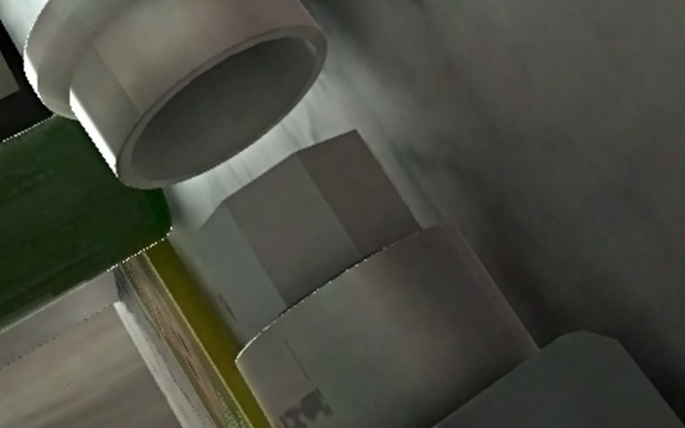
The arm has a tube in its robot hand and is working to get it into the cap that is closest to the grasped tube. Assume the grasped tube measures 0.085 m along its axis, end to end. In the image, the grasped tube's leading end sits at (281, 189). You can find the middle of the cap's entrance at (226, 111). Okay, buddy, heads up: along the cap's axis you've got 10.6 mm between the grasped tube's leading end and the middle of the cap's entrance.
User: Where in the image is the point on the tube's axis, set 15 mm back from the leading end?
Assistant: (351, 301)

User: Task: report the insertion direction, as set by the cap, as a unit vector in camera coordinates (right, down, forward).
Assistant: [-0.56, -0.75, 0.36]

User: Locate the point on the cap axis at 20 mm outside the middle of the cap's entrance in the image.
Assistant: (324, 249)

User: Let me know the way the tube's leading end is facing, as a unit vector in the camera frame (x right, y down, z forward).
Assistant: [-0.53, -0.80, 0.30]

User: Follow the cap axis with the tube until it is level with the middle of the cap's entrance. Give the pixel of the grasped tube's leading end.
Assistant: (231, 119)

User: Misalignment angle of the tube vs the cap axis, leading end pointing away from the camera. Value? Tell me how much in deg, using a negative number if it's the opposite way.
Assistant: -4

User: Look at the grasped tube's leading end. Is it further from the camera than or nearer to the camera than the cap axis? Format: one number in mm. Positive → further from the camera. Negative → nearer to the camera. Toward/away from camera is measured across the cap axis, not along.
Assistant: 3.0

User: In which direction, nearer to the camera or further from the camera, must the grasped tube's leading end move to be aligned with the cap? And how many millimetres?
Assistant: nearer, 3.0 mm
